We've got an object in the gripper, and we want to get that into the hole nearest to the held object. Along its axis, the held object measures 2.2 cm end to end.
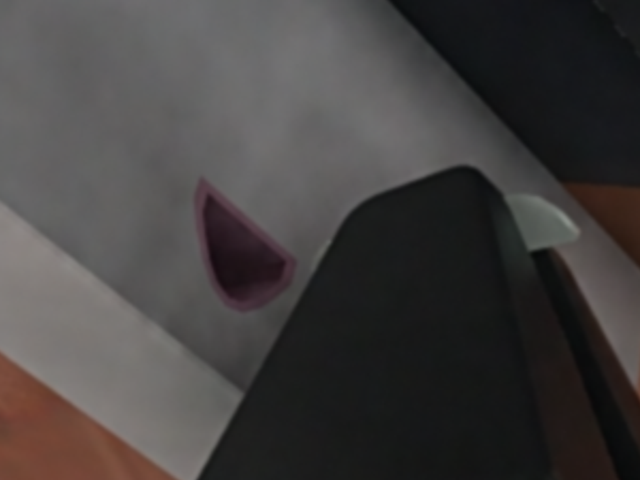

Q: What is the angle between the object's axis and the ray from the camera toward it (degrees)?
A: 53

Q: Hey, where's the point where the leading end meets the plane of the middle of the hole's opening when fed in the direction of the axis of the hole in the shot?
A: [242, 284]

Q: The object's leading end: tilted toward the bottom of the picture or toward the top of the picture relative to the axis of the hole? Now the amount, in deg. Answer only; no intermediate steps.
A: 1° down

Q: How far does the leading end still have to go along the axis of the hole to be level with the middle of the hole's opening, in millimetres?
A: 7 mm

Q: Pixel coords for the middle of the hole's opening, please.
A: [238, 262]

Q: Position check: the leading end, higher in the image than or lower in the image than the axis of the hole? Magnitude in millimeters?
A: 2 mm lower

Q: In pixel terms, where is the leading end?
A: [317, 271]

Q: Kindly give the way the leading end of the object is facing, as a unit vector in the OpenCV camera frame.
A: [-0.76, 0.19, 0.62]
